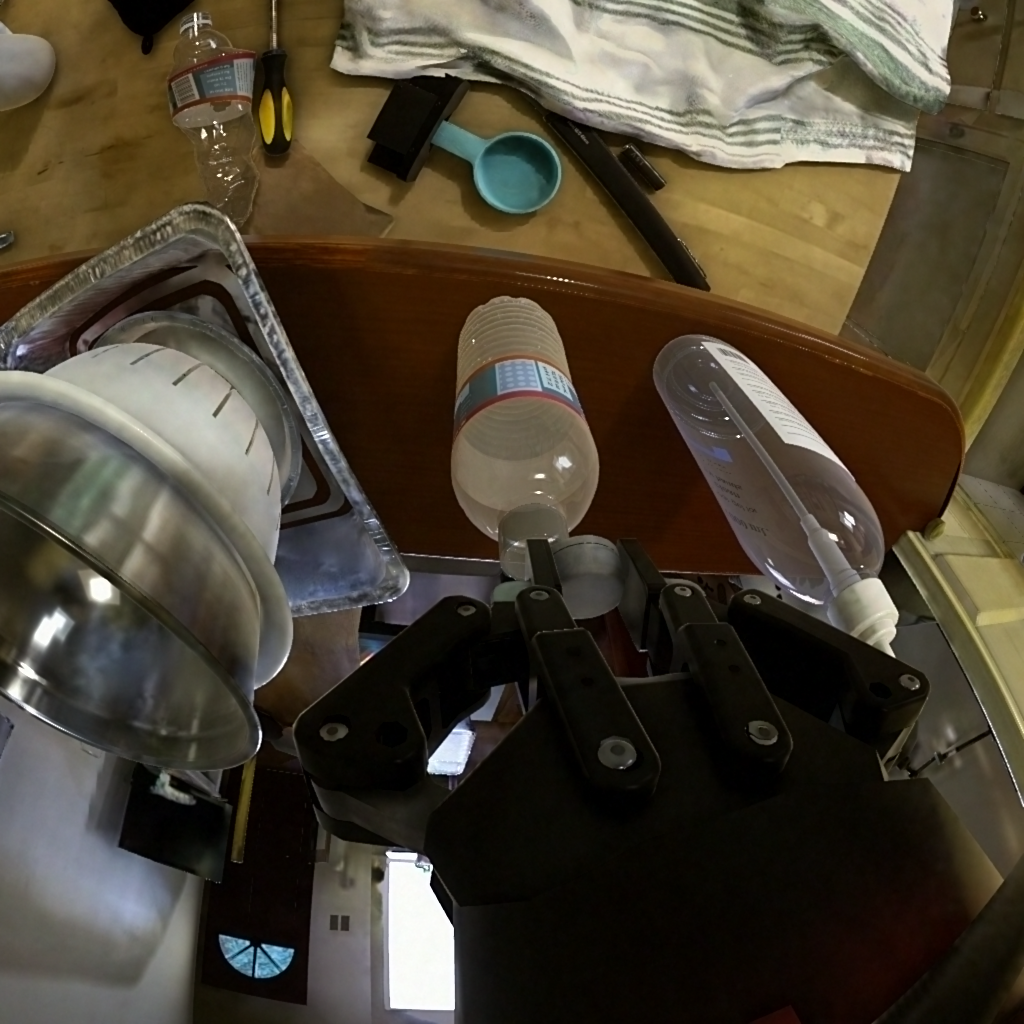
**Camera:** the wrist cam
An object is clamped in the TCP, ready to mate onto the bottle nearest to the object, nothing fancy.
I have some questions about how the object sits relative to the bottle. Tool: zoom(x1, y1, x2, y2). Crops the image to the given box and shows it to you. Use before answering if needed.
zoom(450, 400, 730, 680)
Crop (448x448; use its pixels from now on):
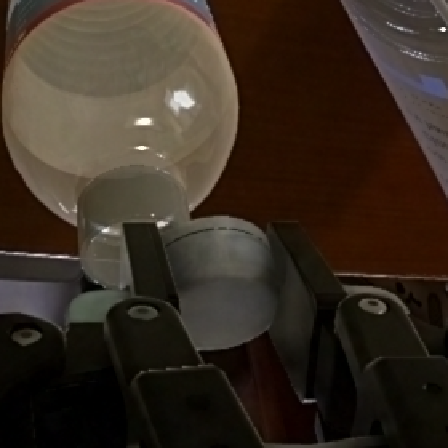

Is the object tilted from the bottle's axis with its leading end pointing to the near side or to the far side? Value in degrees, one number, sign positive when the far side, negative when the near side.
-1

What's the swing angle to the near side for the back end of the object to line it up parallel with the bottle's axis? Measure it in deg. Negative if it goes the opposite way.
1

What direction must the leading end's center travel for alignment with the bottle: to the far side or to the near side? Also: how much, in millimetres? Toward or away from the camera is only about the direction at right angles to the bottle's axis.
far side, 4.9 mm

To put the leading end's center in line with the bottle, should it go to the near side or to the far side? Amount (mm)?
far side, 4.9 mm

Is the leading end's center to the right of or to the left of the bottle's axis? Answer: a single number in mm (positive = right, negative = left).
14.8

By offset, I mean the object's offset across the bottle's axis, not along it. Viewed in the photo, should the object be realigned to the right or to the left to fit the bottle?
Left

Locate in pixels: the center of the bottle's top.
[137, 255]

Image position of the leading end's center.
[208, 258]

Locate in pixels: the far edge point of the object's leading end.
[212, 296]

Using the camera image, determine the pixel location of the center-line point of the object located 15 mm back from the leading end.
[218, 315]

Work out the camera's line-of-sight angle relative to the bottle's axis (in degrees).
48°

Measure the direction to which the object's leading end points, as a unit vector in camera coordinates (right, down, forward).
[-0.06, -0.68, 0.73]

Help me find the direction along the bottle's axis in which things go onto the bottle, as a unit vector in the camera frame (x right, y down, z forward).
[-0.06, -0.68, 0.74]

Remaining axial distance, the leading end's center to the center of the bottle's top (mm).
8.5 mm

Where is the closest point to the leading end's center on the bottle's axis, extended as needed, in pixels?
[141, 284]
